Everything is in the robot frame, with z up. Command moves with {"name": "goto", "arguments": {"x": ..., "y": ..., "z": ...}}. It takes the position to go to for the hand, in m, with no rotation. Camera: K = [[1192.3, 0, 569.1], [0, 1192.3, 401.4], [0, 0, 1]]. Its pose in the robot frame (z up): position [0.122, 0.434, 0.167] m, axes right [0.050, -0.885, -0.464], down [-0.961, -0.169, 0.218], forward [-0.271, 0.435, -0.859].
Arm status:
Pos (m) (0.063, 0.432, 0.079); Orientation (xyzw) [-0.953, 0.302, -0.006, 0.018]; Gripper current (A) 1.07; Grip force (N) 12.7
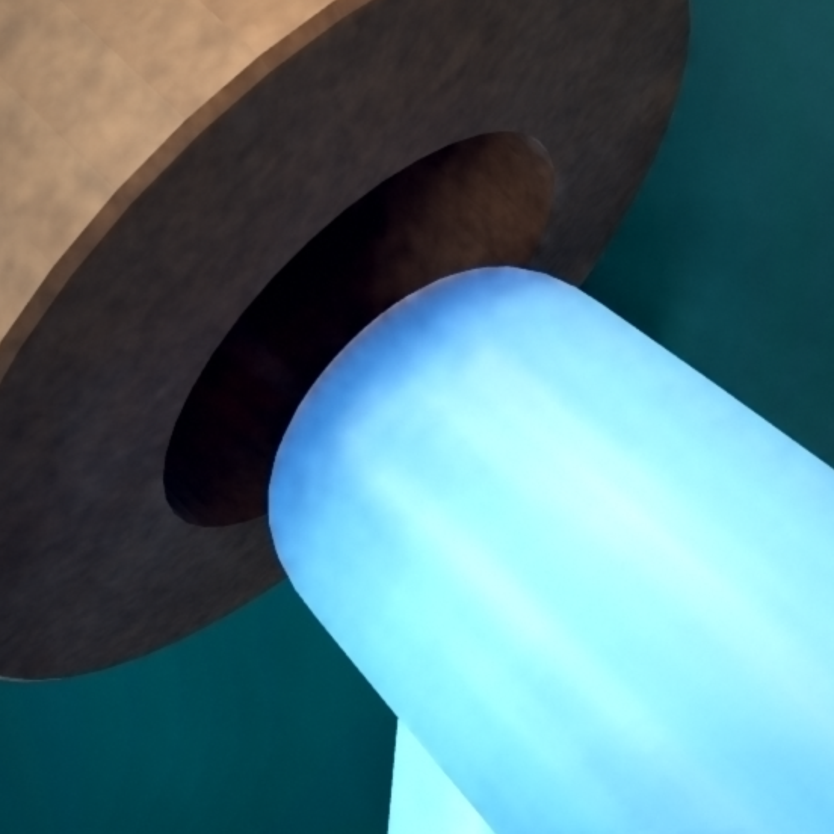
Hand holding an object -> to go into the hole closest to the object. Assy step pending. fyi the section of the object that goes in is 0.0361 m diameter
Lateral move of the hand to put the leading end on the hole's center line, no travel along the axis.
{"name": "goto", "arguments": {"x": 0.063, "y": 0.432, "z": 0.075}}
